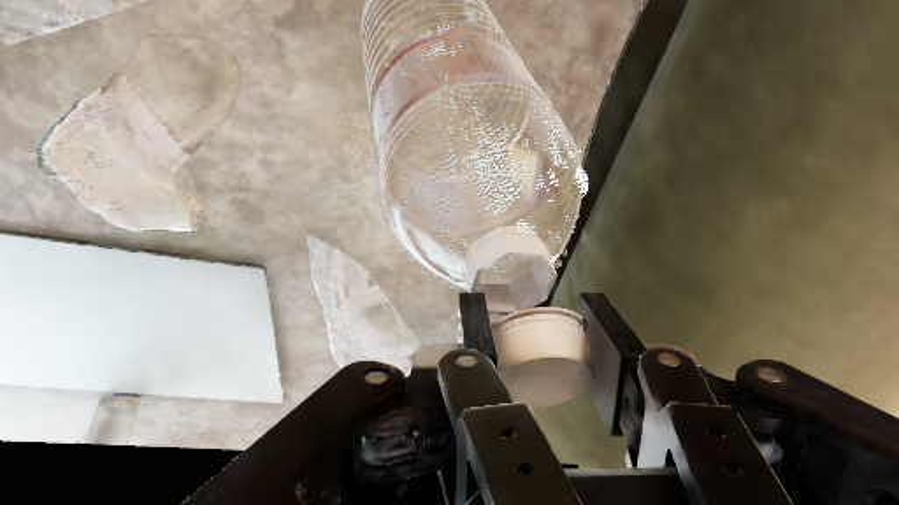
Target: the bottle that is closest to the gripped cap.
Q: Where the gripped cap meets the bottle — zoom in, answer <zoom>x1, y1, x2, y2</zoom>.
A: <zoom>440, 210, 660, 430</zoom>
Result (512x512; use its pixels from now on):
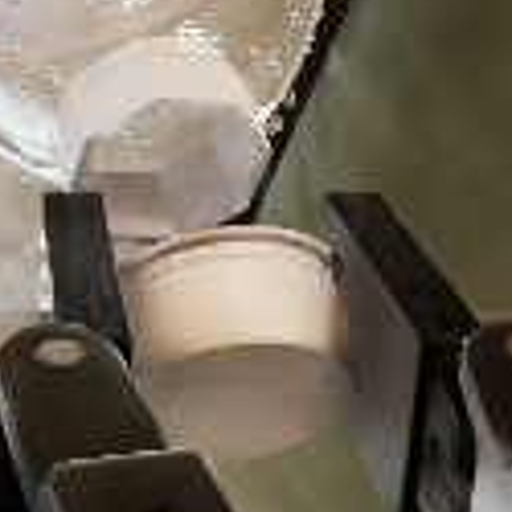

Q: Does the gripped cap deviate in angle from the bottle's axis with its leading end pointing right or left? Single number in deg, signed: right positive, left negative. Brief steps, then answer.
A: Leading end at (215, 301)
10 mm back along its center line: (231, 376)
If it were straight, that would be at (238, 368)
The difference has a component of 8.6 px left
At about 9.0 px/mm, that's 8.6 / 9.0 = 1.0 mm
Its tail end leans asin(1.0 / 10) = 6° that way, so its leading end points right
So: 6

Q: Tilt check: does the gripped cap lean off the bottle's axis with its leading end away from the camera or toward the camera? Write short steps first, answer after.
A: If it were straight, the gripped cap would be seen about 52° from end-on
It's seen about 58° from end-on
Its tail end leans 58 - 52 = 6° away from the camera, so its leading end points toward the camera
So: toward

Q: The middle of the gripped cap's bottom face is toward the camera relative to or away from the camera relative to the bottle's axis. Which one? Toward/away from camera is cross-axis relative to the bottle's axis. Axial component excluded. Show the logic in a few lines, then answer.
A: Leading end at (215, 301), bottle at (168, 175)
Gap along the axis ≈ 11.2 mm
Pushed straight on, it lands at (191, 231)
Its miss has a component of 60.7 px away from the camera
Scale that way ≈ 5.65 px/mm
Offset = 60.7 / 5.65 = 10.7 mm
So: away

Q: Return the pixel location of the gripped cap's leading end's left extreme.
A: (88, 330)

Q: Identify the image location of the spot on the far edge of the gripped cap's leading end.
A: (237, 363)

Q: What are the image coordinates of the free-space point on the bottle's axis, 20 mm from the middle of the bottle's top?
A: (211, 304)

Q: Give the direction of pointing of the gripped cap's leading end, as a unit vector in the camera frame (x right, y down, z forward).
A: [-0.09, -0.74, 0.66]
